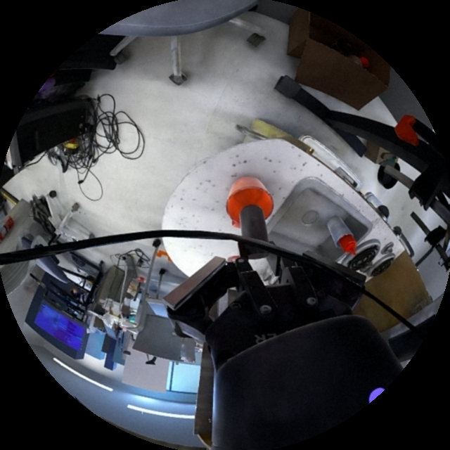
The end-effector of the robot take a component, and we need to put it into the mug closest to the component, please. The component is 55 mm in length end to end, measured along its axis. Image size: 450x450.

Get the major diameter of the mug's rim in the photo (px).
44 px

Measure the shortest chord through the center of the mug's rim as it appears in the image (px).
36 px

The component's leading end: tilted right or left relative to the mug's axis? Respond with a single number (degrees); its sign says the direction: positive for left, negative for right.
1

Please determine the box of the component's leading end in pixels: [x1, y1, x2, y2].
[240, 204, 261, 215]

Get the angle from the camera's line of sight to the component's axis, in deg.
59 degrees

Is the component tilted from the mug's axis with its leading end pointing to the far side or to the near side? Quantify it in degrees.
near side, 21 degrees

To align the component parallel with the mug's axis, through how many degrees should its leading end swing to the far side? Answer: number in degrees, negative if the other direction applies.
21

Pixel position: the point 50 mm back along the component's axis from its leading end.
(256, 252)

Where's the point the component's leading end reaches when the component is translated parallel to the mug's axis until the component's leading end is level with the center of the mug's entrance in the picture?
(250, 208)

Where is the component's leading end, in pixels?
(251, 210)

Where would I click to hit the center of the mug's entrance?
(250, 207)

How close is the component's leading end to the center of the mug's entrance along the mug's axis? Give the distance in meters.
0.0046 m

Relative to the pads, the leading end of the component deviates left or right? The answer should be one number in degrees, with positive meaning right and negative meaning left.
-1

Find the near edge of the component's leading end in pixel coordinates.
(250, 204)
